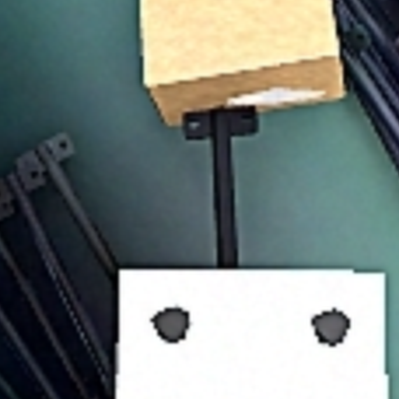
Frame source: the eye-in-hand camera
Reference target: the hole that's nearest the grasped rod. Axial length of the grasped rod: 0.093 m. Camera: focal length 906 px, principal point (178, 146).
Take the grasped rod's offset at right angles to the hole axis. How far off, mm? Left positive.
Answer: 14 mm
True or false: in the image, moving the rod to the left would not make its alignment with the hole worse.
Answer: False
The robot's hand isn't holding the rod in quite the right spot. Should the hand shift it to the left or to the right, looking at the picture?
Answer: It should shift it to the right.
